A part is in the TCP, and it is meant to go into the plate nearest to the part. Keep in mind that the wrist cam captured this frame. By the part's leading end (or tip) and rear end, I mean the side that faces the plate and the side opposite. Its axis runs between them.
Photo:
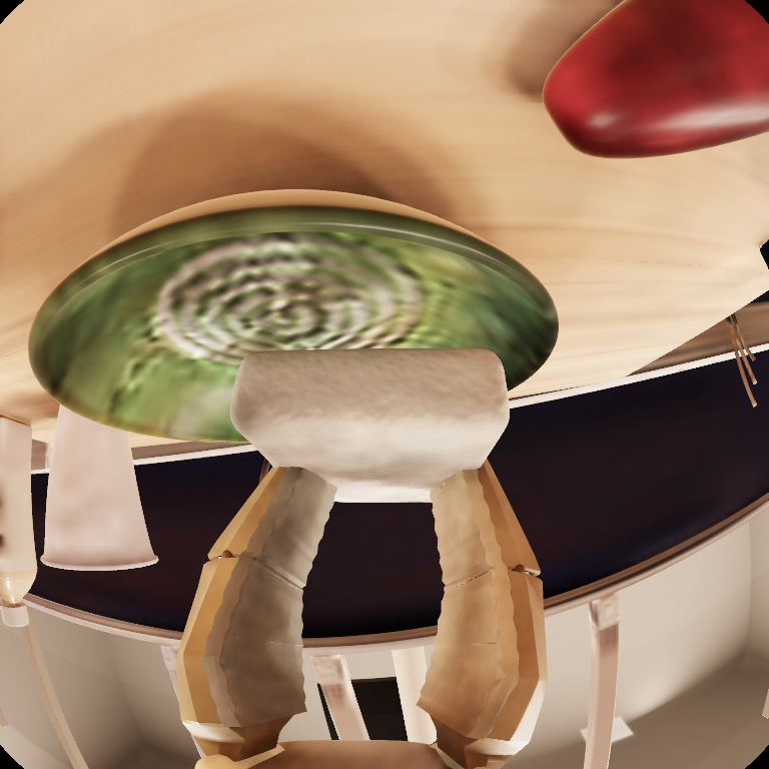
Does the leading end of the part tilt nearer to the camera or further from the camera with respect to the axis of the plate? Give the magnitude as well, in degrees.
9° further
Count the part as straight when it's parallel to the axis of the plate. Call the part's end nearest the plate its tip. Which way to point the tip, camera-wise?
Toward the camera.
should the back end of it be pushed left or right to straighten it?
right
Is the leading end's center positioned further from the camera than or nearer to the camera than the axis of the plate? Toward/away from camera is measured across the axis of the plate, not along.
Nearer
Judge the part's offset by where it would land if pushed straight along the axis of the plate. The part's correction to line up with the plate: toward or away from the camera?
Away
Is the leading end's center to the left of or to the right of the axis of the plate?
Right
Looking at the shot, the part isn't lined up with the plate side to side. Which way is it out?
Right
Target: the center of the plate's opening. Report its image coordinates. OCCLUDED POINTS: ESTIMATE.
[293, 399]
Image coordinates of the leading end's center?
[374, 422]
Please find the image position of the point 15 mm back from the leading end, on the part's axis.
[373, 463]
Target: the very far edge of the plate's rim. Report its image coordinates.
[312, 438]
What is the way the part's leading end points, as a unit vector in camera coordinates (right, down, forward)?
[0.00, -0.89, 0.45]
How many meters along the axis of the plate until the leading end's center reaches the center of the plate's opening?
0.0158 m
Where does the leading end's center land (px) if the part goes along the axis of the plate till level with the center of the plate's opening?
[368, 381]
